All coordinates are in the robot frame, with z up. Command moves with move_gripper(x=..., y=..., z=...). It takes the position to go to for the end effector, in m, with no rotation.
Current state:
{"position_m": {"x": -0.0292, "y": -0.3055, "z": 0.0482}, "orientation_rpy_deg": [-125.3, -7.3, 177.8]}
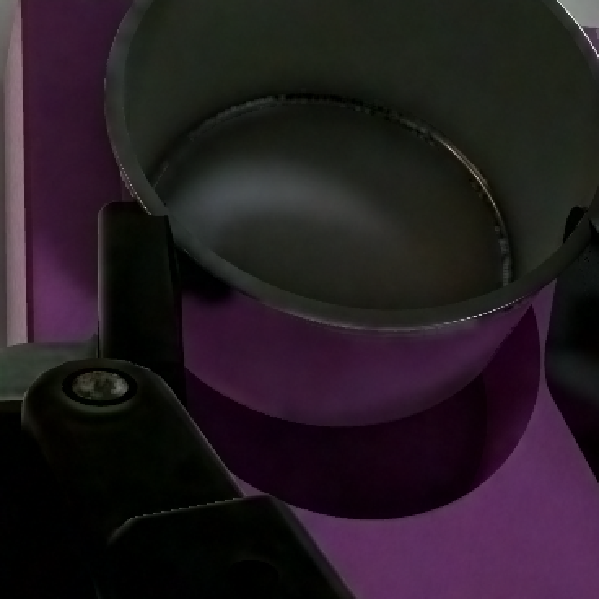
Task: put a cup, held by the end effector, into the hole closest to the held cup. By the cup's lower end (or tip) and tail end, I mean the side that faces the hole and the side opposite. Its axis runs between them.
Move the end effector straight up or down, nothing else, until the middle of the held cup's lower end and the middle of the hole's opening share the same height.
move_gripper(x=-0.0292, y=-0.3055, z=0.0401)
